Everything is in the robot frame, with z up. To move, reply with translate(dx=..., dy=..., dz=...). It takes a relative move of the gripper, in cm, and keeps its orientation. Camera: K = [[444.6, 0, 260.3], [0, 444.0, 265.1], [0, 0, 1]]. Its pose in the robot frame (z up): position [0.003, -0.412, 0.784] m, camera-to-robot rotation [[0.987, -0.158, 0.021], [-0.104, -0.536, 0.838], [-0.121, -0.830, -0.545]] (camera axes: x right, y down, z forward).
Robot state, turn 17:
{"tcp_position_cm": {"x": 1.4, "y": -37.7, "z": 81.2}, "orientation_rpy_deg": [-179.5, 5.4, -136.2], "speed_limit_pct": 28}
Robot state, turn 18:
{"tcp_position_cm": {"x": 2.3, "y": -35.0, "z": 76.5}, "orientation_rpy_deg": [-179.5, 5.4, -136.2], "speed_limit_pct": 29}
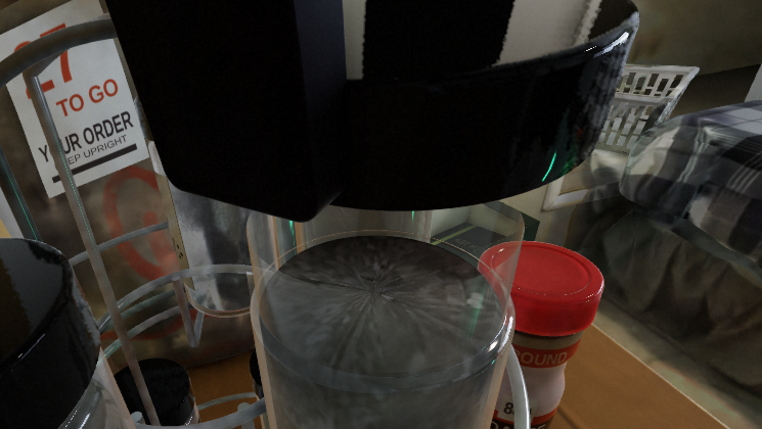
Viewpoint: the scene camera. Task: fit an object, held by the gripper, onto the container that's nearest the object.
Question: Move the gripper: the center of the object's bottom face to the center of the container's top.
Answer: translate(dx=-0.3, dy=0.1, dz=-2.8)
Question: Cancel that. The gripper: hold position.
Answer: translate(dx=0.0, dy=0.0, dz=0.0)
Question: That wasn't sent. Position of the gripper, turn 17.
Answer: {"x": 1.4, "y": -37.7, "z": 81.2}
